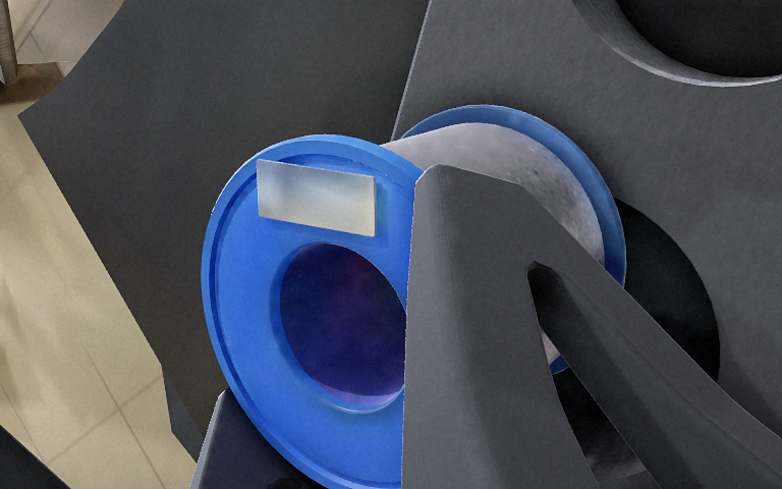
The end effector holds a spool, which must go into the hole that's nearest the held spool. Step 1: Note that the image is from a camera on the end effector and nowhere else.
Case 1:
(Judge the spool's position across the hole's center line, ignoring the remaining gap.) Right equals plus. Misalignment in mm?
-11 mm

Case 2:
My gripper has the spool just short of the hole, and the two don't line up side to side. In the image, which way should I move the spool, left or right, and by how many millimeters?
Right, 11 mm

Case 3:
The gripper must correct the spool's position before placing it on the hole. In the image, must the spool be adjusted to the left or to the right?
To the right

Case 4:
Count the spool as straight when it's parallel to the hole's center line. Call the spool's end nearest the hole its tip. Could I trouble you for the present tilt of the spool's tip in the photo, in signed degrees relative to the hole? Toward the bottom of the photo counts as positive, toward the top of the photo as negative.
-2°

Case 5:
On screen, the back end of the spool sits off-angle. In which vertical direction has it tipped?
Down

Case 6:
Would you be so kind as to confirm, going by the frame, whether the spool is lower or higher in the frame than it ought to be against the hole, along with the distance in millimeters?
Higher, 15 mm

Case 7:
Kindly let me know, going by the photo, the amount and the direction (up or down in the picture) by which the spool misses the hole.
Up, 15 mm

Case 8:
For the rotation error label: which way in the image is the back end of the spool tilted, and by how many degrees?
Left, 3°

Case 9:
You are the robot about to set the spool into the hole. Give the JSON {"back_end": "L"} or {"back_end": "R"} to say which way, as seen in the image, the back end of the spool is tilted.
{"back_end": "L"}
